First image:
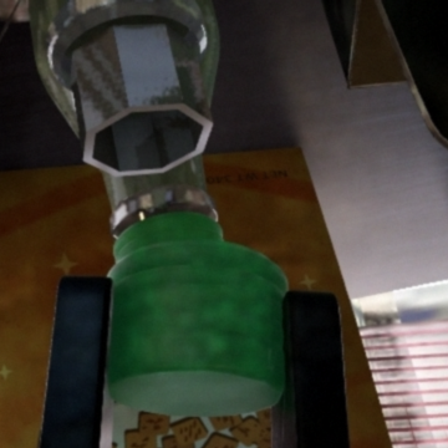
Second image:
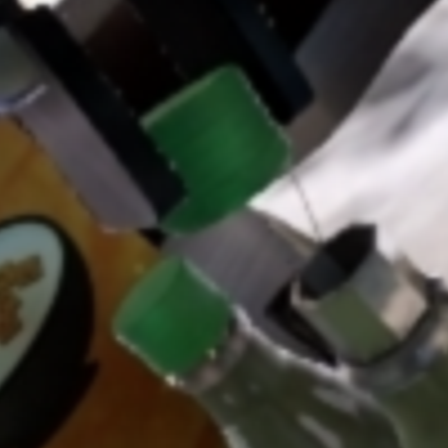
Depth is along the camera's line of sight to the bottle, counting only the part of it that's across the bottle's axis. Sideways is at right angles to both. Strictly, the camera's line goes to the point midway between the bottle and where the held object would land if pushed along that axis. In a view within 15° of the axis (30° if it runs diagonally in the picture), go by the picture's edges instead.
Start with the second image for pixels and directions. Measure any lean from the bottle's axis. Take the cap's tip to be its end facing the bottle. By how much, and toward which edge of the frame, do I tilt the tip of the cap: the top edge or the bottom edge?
11.9° toward the top edge
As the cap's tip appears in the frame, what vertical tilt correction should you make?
Tip tilted up
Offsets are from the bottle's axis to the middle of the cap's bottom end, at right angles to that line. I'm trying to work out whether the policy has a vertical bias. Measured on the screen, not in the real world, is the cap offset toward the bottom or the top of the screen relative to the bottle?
Bottom
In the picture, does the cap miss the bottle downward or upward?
It misses downward in the picture.
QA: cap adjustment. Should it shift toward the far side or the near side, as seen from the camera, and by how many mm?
Near side, 0.7 mm
